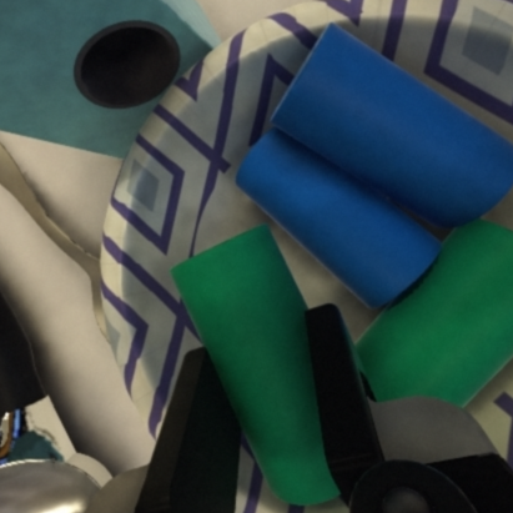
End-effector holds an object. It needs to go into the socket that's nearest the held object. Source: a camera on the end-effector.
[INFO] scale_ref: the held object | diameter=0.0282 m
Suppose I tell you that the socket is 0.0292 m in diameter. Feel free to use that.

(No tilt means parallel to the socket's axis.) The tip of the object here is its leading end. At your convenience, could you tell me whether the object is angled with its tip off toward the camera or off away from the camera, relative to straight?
Toward
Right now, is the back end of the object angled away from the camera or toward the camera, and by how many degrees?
Away from the camera, 10 degrees
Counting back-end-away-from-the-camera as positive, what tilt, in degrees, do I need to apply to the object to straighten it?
-10 degrees
